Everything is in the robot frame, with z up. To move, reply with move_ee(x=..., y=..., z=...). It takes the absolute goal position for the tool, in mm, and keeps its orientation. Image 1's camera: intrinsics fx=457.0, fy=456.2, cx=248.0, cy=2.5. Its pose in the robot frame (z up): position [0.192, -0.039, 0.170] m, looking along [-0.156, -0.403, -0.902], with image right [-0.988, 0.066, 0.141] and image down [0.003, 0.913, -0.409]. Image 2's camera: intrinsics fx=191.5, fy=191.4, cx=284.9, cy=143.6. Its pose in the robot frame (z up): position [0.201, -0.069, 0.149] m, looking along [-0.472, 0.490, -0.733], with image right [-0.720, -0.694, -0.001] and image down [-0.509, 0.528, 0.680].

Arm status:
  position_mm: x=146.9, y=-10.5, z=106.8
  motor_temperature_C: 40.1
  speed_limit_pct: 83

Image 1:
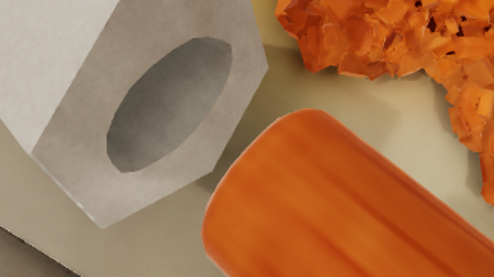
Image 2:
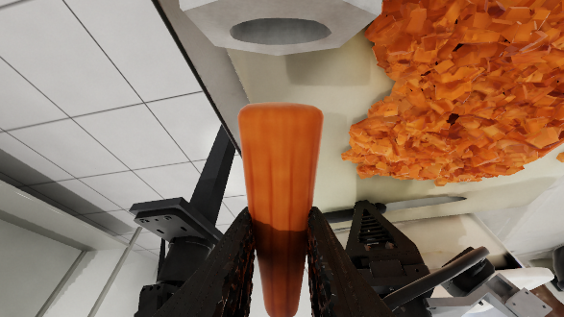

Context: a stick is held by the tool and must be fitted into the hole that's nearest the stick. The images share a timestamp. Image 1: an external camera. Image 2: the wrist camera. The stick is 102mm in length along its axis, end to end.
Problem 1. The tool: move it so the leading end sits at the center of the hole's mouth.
move_ee(x=158.4, y=-23.1, z=96.1)
